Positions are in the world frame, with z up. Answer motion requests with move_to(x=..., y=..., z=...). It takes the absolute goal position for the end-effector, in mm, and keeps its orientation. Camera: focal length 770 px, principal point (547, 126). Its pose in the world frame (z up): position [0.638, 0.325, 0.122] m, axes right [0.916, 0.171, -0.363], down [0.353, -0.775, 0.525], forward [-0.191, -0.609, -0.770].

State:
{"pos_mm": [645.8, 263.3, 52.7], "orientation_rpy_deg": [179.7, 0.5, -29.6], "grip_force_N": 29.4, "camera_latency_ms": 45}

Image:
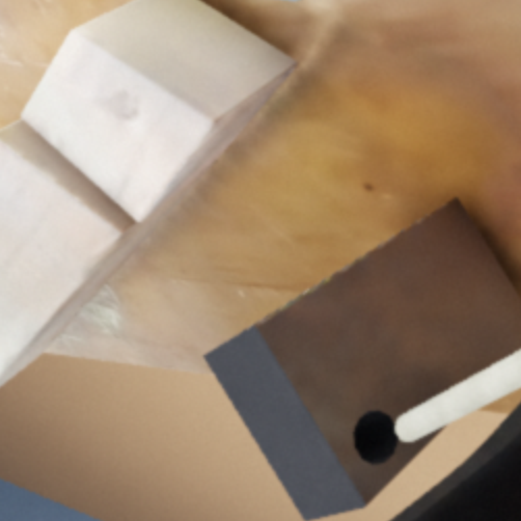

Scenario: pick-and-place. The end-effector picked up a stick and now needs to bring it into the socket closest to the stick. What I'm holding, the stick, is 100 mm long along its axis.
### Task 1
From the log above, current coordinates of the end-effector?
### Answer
[645.8, 263.3, 52.7]
